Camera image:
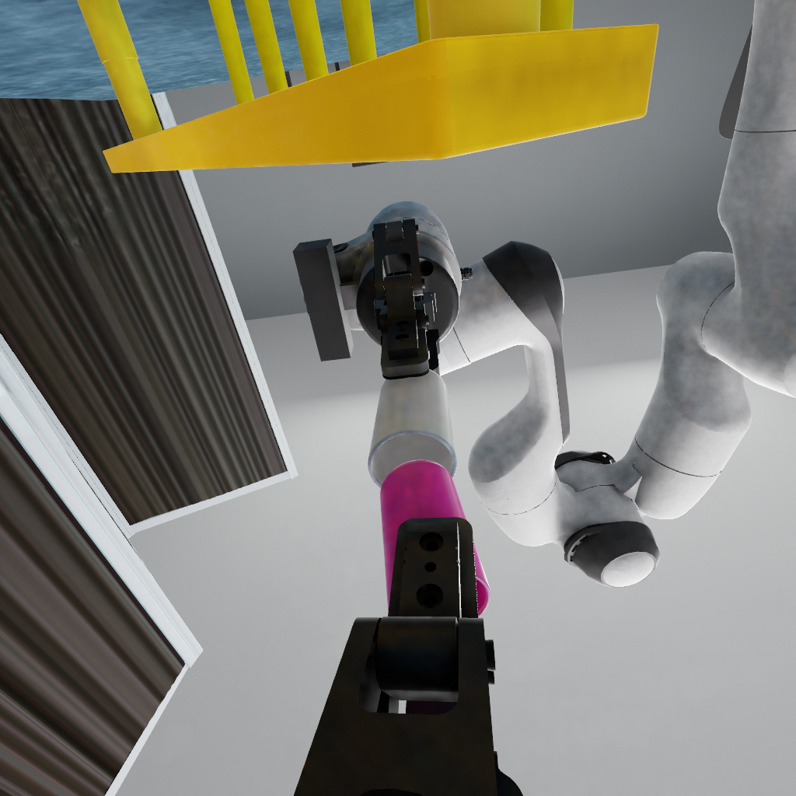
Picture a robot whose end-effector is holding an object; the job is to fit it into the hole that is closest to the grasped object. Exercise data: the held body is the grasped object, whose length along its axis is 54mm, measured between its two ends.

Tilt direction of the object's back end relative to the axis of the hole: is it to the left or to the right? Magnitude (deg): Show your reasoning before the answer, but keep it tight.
Leading end at (415, 484)
10 mm back along its center line: (420, 501)
If it were straight, that would be at (416, 502)
The difference has a component of 4.2 px to the right
At about 2.6 px/mm, that's 4.2 / 2.6 = 1.6 mm
Its back end leans asin(1.6 / 10) = 9° that way, so its leading end points to the left
=> 9° right
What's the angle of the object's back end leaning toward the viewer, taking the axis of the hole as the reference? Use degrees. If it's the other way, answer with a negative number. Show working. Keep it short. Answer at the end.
Leading end at (415, 484)
10 mm back along its center line: (420, 501)
If it were straight, that would be at (416, 502)
The difference has a component of 0.4 px toward the viewer
At about 1.87 px/mm, that's 0.4 / 1.87 = 0.2 mm
Its back end leans asin(0.2 / 10) = 1° that way, so its leading end points away from the viewer
=> 1
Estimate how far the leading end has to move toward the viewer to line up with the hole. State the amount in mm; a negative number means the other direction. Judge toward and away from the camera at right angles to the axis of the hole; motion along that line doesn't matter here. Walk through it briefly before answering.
Leading end at (415, 484), hole at (412, 466)
Gap along the axis ≈ 3.2 mm
Pushed straight in, it lands at (415, 478)
Its miss has a component of 12.2 px away from the viewer
Scale that way ≈ 1.86 px/mm
Offset = 12.2 / 1.86 = 6.6 mm
=> 6.6
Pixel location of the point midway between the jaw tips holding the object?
(440, 582)
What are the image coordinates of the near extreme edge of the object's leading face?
(414, 457)
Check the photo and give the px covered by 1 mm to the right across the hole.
2.5
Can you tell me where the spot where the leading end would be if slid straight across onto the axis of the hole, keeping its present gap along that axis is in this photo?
(412, 472)
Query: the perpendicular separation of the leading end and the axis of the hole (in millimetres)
6.7
